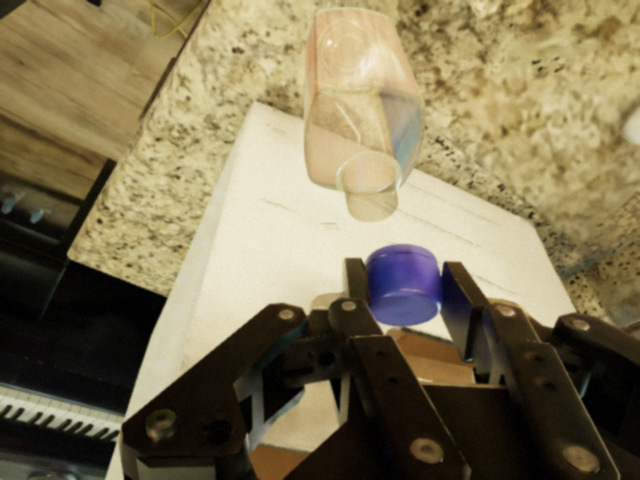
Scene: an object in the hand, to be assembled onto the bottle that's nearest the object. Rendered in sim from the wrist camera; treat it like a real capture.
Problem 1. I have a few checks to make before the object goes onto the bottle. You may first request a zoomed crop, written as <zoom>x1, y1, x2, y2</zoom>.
<zoom>280, 140, 490, 350</zoom>
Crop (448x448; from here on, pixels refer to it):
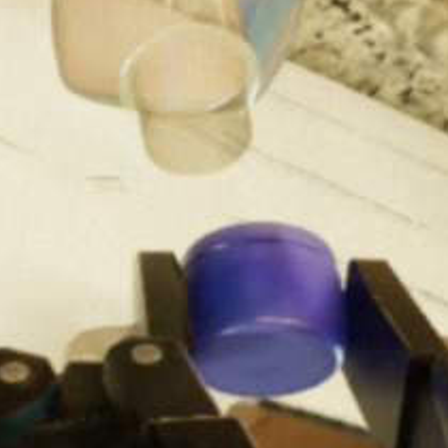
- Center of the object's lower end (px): (255,265)
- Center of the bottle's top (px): (197,138)
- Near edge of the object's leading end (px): (247,219)
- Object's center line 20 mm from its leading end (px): (263,357)
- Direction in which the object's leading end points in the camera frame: [0.04, -0.80, 0.60]
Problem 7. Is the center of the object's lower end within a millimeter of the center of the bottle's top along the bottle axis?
No
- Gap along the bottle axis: 30.9 mm
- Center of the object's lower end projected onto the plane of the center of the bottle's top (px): (234,158)
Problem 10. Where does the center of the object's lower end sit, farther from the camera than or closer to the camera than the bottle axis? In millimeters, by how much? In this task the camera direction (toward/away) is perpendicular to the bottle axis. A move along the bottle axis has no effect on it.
Farther, 7.7 mm
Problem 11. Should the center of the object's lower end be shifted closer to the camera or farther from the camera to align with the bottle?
Closer
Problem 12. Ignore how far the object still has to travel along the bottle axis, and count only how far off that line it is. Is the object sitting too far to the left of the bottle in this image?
No
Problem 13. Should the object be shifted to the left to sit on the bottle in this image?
Yes
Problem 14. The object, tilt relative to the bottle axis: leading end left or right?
Right
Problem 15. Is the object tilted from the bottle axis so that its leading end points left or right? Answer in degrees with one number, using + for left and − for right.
-5
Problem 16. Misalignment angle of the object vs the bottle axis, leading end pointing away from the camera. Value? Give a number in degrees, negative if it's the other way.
-7
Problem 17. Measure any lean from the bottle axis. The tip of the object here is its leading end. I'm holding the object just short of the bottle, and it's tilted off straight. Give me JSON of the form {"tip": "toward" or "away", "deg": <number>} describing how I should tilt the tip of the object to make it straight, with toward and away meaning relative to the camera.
{"tip": "away", "deg": 7}
